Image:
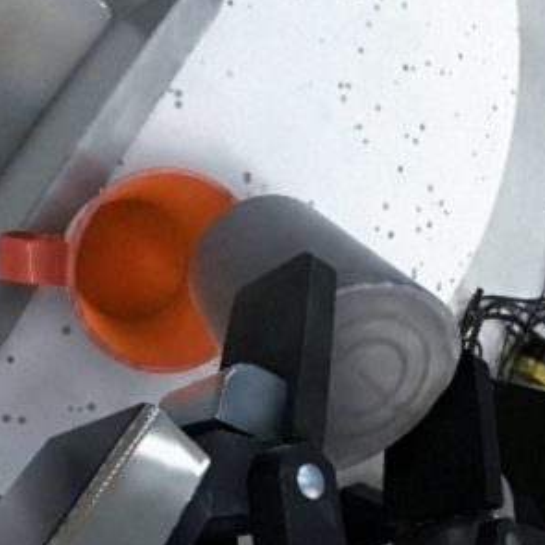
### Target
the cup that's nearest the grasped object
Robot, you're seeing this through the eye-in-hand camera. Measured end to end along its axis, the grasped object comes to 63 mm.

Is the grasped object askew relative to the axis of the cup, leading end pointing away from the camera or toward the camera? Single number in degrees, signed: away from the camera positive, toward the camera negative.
6
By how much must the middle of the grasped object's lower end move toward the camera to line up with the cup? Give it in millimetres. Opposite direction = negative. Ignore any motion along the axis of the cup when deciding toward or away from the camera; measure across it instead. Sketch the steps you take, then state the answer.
Leading end at [264, 269], cup at [171, 272]
Gap along the axis ≈ 13.8 mm
Pushed straight in, it lands at [241, 264]
Its miss has a component of 66.6 px away from the camera
Scale that way ≈ 3.22 px/mm
Offset = 66.6 / 3.22 = 20.7 mm
Final answer: 20.7
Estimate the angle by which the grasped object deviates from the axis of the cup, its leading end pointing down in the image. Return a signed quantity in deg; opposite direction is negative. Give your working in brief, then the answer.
Leading end at [264, 269]
50 mm back along its center line: [343, 357]
If it were straight, that would be at [385, 288]
The difference has a component of 74.5 px down in the image
At about 4.76 px/mm, that's 74.5 / 4.76 = 15.7 mm
Its back end leans asin(15.7 / 50) = 18° that way, so its leading end points up in the image
Final answer: -18
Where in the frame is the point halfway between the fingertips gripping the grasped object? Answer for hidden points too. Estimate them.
[359, 322]
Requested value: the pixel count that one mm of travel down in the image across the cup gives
3.6
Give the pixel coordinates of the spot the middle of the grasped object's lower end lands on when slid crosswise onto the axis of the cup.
[191, 277]
